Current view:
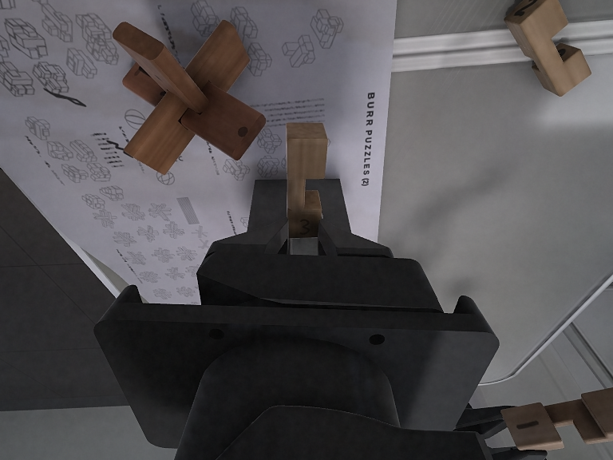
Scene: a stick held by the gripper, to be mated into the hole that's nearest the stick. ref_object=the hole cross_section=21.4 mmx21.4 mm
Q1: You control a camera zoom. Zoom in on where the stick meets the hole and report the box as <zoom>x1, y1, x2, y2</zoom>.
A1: <zoom>200, 100, 370, 270</zoom>
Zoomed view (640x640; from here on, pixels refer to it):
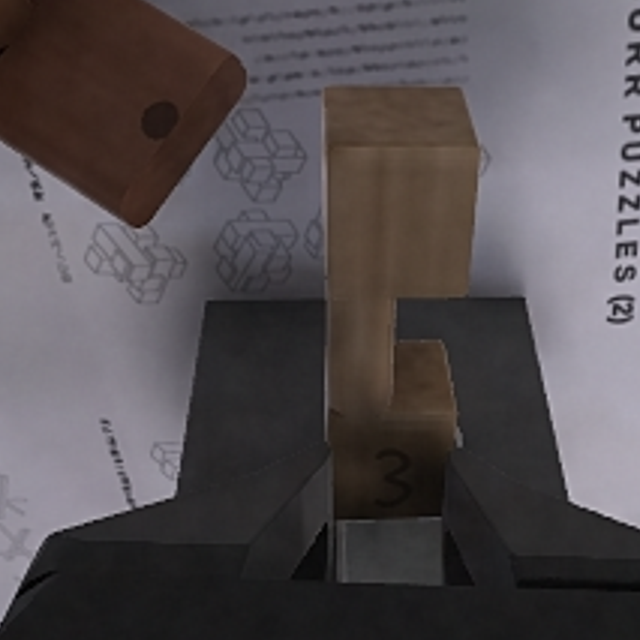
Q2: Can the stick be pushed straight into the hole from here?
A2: Not yet. Turn the stick 2.5° clockwise, as seen from its rear end. Move the stick 4 mm right and 5 mm toward the camera. Then slide it straight in.
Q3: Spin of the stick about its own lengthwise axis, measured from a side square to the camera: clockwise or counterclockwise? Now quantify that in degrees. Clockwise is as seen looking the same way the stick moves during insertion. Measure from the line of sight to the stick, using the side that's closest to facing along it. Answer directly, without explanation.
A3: counterclockwise, 5.6°
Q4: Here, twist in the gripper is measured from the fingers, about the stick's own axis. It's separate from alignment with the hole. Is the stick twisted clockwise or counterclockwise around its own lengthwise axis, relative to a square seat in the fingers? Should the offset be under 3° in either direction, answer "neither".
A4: counterclockwise
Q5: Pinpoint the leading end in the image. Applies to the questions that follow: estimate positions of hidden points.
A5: x=385, y=482
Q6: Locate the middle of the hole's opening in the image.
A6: x=407, y=565
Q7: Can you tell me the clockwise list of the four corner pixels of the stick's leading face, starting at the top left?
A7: x=325, y=446, x=436, y=443, x=449, y=520, x=329, y=524
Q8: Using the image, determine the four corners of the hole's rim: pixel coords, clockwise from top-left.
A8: x=343, y=521, x=466, y=519, x=477, y=612, x=343, y=615
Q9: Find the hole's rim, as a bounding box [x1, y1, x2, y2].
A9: [343, 519, 477, 615]
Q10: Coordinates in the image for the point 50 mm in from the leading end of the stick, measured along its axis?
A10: x=395, y=200
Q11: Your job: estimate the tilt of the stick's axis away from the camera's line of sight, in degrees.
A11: 47.9°
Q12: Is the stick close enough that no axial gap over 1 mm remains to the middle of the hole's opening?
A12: no
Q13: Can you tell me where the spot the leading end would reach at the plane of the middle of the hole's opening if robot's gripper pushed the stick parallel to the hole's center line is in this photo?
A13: x=384, y=545
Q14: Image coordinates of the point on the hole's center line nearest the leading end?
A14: x=409, y=501
